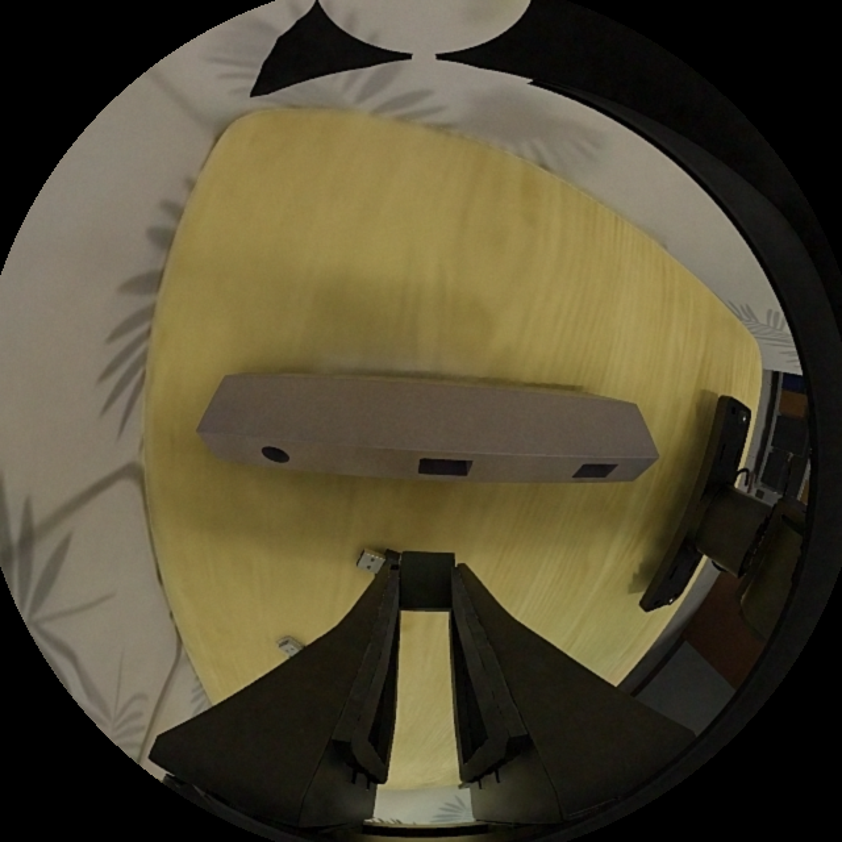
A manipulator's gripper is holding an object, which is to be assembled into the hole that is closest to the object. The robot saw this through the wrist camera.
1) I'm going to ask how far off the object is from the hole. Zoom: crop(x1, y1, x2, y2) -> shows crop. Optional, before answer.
crop(310, 380, 550, 620)
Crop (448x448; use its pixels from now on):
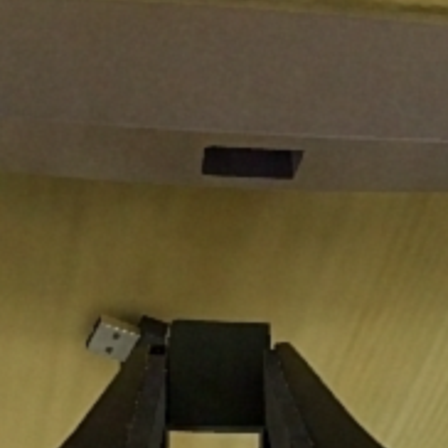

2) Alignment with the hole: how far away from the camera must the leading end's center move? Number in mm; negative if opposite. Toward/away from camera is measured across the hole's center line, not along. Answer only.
-1.1

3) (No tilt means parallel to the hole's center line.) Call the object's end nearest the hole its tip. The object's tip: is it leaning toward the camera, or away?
away

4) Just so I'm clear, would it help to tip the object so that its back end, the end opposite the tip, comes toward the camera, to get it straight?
No

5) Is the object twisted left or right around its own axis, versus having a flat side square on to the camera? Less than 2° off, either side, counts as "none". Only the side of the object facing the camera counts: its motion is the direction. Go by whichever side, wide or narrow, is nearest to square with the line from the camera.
Right

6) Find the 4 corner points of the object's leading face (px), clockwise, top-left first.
x=170, y=316, x=269, y=321, x=256, y=337, x=165, y=332

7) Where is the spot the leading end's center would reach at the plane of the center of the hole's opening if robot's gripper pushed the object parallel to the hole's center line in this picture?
x=218, y=166

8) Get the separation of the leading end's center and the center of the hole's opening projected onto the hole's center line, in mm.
31.3

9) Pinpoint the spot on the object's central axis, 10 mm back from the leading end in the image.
x=215, y=385

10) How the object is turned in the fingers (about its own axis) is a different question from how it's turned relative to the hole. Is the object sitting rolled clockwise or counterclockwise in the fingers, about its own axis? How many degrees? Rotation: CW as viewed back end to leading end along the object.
9° clockwise

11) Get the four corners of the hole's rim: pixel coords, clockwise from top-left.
x=204, y=145, x=305, y=150, x=293, y=179, x=200, y=175

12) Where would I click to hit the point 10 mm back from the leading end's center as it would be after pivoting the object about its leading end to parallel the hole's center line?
x=214, y=385

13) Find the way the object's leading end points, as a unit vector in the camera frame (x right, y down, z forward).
[0.01, -0.74, 0.68]

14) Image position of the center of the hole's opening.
x=251, y=163

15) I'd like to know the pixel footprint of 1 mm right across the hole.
5.3

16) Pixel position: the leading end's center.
x=215, y=328

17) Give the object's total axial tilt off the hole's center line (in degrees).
5
